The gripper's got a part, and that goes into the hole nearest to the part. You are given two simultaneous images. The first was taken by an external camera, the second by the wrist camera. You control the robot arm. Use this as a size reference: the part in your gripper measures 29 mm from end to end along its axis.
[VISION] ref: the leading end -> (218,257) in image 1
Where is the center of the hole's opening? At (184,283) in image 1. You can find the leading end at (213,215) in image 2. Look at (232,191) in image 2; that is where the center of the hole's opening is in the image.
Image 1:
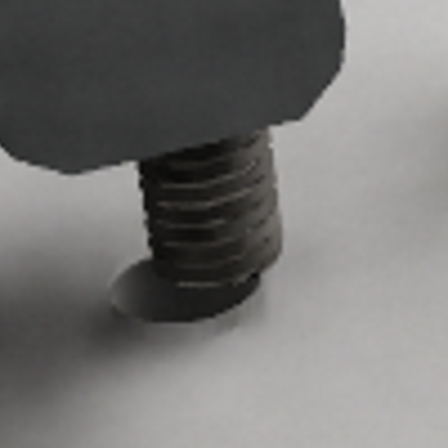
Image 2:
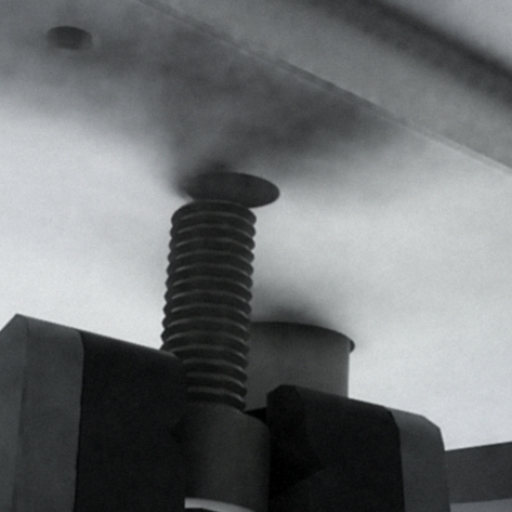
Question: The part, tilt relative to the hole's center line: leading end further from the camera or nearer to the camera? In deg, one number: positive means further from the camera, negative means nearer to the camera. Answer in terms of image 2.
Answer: 4
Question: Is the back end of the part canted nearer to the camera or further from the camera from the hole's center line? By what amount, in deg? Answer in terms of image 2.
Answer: nearer, 4°
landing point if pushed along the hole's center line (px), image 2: (215,196)
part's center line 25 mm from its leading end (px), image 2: (195,477)
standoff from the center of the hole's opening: 2 mm
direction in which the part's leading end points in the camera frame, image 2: [0.09, -0.86, 0.50]
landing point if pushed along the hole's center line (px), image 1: (220,285)
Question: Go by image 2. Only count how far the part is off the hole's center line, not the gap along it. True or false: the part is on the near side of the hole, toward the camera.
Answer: False
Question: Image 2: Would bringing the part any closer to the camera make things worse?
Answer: No
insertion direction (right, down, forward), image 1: [0.03, 0.96, 0.28]
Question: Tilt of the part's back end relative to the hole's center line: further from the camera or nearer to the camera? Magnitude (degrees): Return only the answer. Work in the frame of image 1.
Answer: nearer, 1°
